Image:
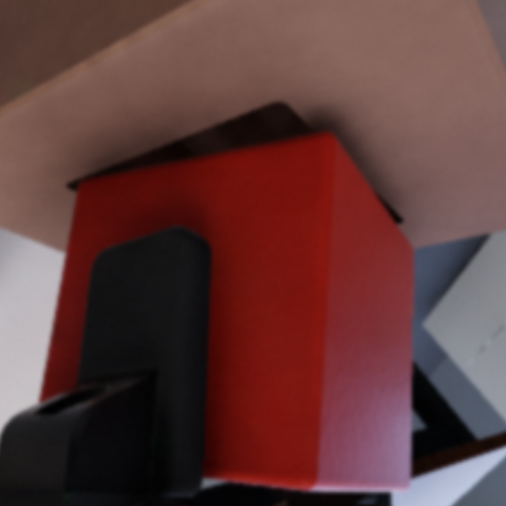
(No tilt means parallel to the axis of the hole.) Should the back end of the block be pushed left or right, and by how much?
Right, 3°
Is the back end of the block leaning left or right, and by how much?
Left, 3°
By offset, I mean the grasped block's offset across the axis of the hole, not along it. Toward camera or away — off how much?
3.7 mm toward the camera.
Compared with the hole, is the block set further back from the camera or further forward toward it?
Further forward
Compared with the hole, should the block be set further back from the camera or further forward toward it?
Further back
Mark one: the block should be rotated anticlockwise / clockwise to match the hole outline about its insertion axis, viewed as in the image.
anticlockwise
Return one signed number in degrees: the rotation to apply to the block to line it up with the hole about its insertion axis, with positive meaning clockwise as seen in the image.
-7
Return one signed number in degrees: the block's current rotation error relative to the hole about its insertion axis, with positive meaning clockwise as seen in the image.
7
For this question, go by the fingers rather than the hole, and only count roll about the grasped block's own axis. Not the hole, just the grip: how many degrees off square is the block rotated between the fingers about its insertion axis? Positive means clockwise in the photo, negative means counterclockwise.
8°
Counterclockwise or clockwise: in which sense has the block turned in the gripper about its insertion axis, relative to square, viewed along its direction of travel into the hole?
Clockwise
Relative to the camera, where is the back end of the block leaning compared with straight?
Away from the camera
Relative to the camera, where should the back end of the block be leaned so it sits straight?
Toward the camera
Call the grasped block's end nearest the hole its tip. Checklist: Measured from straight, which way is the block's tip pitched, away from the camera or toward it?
The tip is pitched 2° toward the camera.
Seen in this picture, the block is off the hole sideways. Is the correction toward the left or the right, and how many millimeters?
Toward the left, 3.4 mm
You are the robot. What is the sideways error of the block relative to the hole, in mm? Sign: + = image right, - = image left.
+3.4 mm
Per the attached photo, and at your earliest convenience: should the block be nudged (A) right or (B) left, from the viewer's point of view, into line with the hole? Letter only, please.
B
